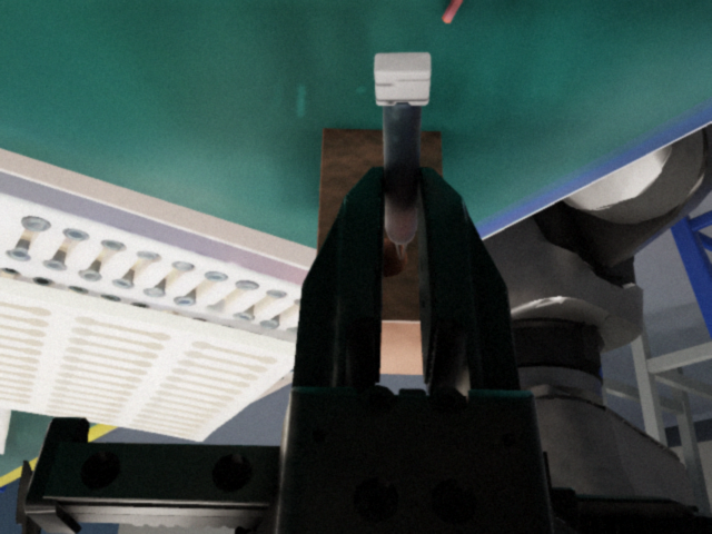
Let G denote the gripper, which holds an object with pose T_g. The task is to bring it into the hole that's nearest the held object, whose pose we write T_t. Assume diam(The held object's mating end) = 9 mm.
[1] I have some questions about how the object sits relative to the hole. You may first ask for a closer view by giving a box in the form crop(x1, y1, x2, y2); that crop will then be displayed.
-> crop(340, 190, 480, 330)
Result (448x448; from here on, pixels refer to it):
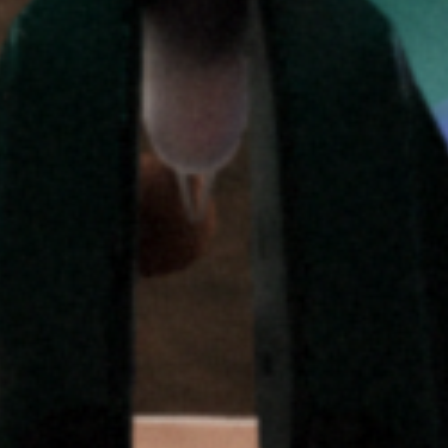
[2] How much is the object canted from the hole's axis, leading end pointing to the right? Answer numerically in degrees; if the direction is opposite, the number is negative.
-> 3
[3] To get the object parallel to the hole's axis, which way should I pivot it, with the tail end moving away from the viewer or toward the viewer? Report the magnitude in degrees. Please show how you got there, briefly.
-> If it were straight, the object would be seen about 28° from end-on
It's seen about 19° from end-on
Its tail end leans 28 - 19 = 9° toward the viewer, so its leading end points away from the viewer
Answer: Away, 9°
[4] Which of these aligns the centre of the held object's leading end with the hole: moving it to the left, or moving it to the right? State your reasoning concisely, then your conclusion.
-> Leading end at x=195, y=217, hole at x=146, y=214
Gap along the axis ≈ 5.8 mm
Pushed straight in, it lands at x=190, y=244
Its miss has a component of 48.3 px to the right
Scale that way ≈ 9.9 px/mm
Offset = 48.3 / 9.9 = 4.9 mm
Answer: Left
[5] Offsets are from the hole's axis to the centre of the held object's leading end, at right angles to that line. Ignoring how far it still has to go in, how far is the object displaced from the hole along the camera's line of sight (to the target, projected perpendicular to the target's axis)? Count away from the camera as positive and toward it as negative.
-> -2.6 mm
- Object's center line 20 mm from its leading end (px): x=195, y=144
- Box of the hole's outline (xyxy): [75, 154, 216, 277]
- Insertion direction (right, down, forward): [-0.02, 0.45, 0.89]
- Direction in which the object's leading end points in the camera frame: [0.06, 0.32, 0.95]
